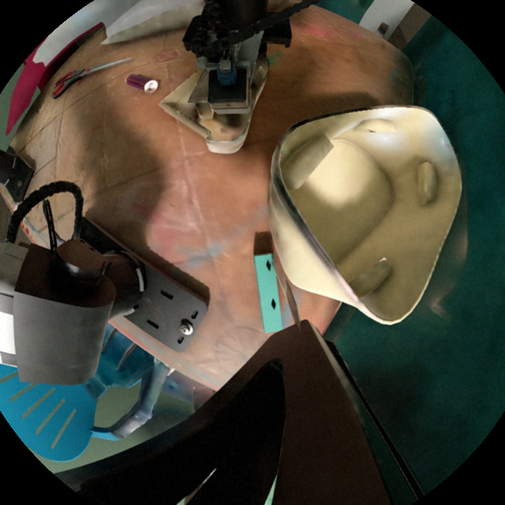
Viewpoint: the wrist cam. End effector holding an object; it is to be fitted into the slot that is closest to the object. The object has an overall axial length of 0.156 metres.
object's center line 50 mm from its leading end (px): (277, 273)
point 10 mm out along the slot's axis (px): (270, 265)
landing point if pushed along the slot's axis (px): (272, 262)
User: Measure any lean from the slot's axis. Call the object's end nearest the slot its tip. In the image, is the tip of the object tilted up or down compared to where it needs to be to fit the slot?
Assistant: up
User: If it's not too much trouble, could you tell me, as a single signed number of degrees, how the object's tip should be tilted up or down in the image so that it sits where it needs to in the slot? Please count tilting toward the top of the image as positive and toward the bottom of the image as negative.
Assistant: -4°
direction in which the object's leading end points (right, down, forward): [0.04, -0.09, 0.99]
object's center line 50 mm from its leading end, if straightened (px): (283, 267)
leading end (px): (272, 263)
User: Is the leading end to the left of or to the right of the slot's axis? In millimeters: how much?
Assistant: right, 3.5 mm
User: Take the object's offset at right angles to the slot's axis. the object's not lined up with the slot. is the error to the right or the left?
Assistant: to the right
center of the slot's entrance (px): (268, 265)
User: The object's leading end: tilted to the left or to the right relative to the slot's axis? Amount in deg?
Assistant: right, 5°
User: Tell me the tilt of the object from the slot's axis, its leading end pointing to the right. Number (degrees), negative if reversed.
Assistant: 5
